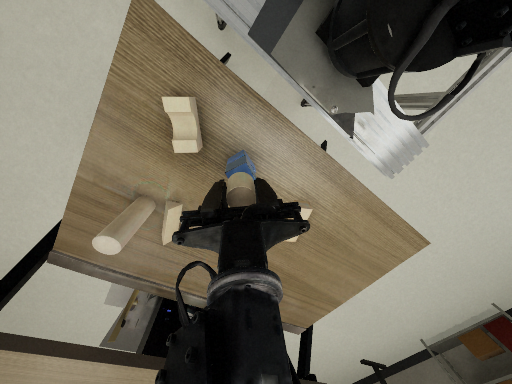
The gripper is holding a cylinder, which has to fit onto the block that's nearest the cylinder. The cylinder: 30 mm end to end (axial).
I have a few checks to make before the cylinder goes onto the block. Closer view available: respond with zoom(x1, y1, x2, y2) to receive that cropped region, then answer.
zoom(180, 120, 280, 220)
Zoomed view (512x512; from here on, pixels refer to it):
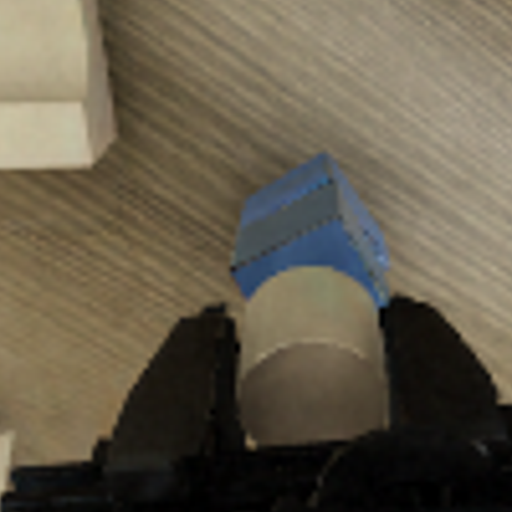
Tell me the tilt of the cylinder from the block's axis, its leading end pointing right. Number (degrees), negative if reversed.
0
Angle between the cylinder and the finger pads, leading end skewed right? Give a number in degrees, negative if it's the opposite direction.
0
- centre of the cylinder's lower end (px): [312, 326]
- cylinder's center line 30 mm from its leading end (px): [313, 406]
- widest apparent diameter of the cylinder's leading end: 136 px
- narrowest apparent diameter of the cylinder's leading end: 116 px
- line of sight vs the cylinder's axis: 30°
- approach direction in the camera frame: [-0.09, -0.46, 0.88]
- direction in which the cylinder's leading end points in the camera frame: [-0.09, -0.55, 0.83]
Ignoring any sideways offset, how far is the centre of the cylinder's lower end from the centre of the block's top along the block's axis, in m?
Unclear from this far: roughly 0.008 to 0.029 m. A closer look would help.
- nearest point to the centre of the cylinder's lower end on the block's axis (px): [313, 324]
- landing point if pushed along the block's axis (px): [311, 298]
